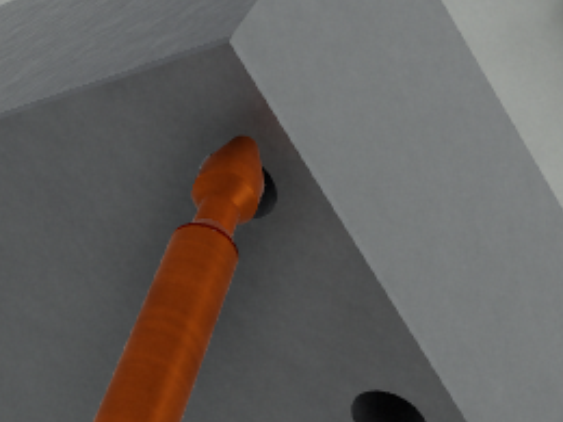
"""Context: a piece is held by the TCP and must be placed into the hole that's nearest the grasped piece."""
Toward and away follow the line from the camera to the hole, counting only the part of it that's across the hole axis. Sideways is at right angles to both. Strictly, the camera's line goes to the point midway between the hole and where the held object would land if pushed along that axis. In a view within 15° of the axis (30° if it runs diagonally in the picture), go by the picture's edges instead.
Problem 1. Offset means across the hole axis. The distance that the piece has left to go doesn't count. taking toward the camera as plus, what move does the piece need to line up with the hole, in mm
-6.0 mm

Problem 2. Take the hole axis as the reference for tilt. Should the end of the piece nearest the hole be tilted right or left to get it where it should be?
right

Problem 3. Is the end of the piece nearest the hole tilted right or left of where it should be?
left
